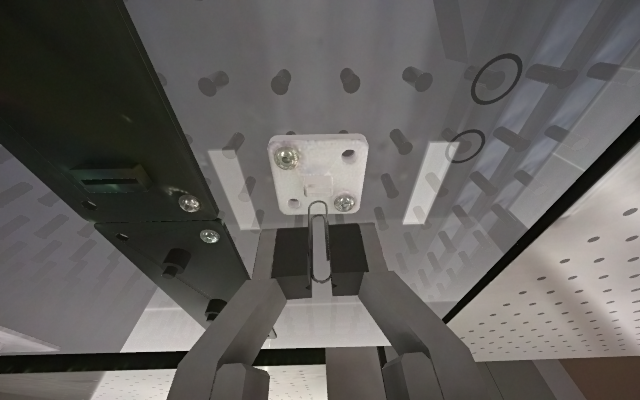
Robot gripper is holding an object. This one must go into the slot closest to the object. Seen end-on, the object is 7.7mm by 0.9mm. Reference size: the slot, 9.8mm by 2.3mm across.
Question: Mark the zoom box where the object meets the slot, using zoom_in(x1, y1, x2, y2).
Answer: zoom_in(260, 180, 360, 280)
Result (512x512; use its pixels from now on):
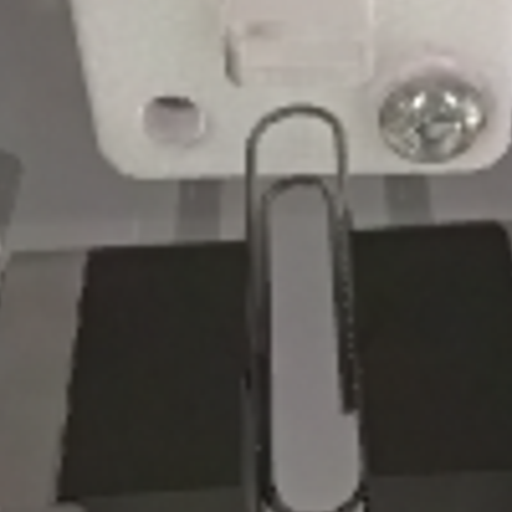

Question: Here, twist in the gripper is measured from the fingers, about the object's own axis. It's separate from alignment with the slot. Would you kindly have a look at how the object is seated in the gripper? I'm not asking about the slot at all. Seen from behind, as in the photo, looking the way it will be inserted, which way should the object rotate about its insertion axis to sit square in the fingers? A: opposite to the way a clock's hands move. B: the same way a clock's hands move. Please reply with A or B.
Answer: B

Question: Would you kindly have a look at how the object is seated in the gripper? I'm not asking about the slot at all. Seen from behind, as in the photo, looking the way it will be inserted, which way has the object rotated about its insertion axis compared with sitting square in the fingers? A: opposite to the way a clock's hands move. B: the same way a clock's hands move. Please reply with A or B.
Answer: A

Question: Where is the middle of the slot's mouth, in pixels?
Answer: [299, 55]

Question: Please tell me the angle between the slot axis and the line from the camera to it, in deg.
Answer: 38

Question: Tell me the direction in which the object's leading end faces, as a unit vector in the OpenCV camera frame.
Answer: [-0.04, -0.67, 0.74]

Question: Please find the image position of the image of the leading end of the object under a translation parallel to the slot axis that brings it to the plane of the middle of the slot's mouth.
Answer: [293, 62]

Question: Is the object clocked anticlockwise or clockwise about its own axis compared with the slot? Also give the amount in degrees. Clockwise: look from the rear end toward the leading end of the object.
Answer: 8 degrees anticlockwise

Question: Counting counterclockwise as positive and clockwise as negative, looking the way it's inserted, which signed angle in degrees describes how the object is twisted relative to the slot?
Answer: 8°

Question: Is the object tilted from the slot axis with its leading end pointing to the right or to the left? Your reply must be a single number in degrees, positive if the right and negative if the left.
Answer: -1

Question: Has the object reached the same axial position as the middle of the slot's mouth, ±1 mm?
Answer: No

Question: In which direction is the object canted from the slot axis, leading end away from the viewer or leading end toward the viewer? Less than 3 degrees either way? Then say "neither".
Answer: neither

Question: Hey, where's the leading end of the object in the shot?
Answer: [294, 106]

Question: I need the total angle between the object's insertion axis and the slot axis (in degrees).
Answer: 2
